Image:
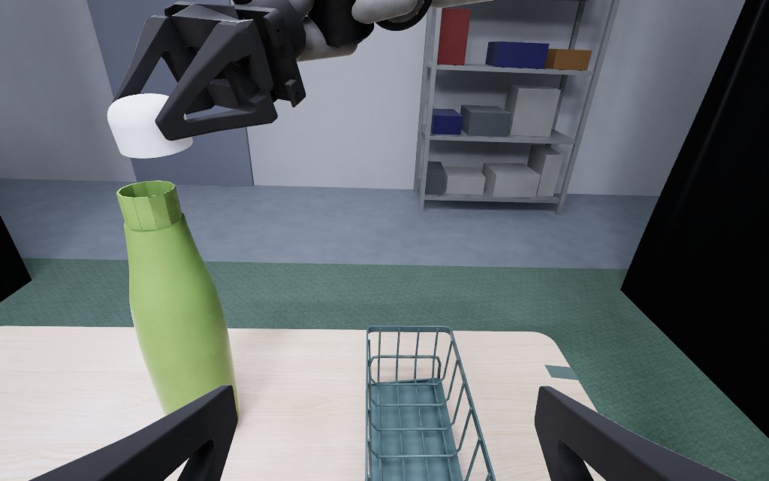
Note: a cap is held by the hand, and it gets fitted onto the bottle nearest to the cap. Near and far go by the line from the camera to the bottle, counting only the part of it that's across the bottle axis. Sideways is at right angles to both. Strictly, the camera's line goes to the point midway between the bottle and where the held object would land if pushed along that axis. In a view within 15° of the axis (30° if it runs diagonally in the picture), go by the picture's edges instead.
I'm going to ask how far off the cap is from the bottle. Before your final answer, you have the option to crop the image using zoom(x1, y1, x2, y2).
zoom(100, 90, 260, 250)
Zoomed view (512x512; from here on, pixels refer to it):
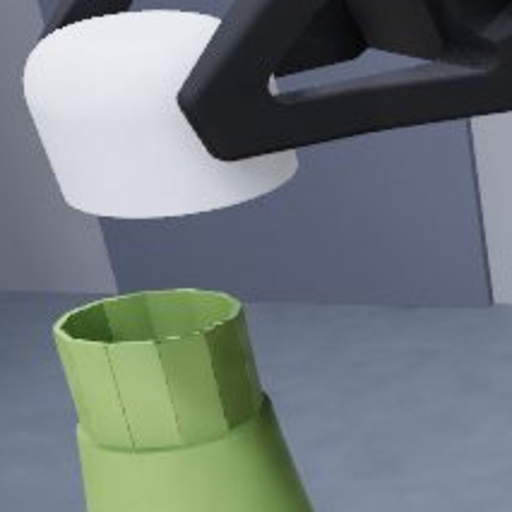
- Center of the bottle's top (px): (149, 315)
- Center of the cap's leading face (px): (184, 177)
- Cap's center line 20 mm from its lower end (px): (152, 80)
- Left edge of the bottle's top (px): (51, 328)
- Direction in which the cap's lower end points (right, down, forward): [-0.02, 0.82, 0.57]
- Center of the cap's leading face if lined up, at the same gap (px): (109, 162)
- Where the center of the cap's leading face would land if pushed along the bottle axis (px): (222, 335)
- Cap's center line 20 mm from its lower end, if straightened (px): (160, 77)

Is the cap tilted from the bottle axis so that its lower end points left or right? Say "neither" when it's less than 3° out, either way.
Right

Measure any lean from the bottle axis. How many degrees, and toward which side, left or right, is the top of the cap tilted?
4.7 degrees, left

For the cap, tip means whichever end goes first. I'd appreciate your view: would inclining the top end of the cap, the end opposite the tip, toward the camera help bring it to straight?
No

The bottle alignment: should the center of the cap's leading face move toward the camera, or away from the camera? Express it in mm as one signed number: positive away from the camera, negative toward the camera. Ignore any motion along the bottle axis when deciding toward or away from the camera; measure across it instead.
20

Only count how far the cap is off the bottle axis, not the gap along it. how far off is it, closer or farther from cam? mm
closer, 20 mm
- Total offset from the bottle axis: 24 mm
